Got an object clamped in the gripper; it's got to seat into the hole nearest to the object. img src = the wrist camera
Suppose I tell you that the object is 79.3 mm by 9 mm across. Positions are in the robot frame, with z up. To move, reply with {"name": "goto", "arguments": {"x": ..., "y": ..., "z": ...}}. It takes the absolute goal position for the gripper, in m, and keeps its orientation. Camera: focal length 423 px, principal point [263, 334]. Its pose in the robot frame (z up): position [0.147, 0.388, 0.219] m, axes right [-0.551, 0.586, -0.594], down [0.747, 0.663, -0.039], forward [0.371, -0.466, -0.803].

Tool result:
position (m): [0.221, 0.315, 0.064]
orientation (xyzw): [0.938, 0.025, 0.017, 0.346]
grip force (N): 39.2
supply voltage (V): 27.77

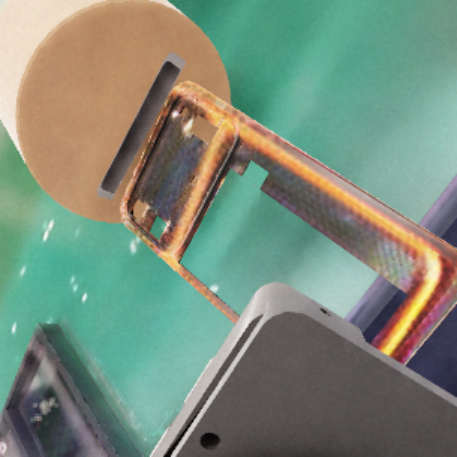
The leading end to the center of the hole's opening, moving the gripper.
{"name": "goto", "arguments": {"x": 0.220, "y": 0.286, "z": 0.056}}
